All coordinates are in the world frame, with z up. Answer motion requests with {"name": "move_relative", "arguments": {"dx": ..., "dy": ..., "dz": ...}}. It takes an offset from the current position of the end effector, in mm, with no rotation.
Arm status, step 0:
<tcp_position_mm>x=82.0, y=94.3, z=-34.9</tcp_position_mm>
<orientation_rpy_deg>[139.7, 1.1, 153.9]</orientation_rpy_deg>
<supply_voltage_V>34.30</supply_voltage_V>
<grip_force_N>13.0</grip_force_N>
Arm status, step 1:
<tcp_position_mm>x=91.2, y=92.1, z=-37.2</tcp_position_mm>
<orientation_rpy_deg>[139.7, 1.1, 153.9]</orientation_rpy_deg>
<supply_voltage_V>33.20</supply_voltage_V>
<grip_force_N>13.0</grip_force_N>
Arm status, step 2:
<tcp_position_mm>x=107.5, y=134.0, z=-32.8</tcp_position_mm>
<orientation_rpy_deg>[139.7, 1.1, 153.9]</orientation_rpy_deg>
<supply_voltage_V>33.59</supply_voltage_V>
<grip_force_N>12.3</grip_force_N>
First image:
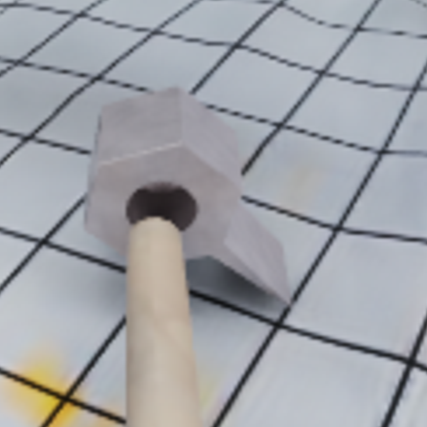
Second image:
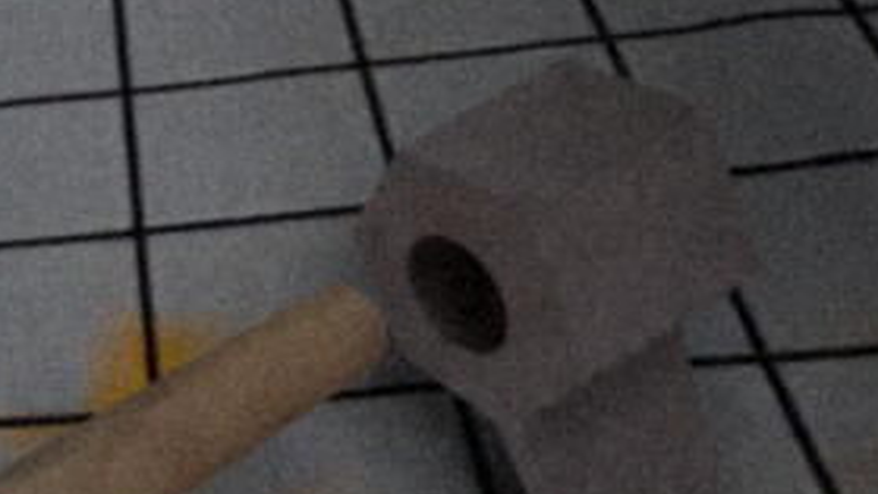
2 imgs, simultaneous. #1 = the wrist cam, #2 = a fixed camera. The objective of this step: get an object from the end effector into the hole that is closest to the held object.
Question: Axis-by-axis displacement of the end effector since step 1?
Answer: x=16.3, y=41.9, z=4.4
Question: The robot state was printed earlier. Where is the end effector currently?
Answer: x=107.5, y=134.0, z=-32.8
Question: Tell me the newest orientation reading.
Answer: [139.7, 1.1, 153.9]
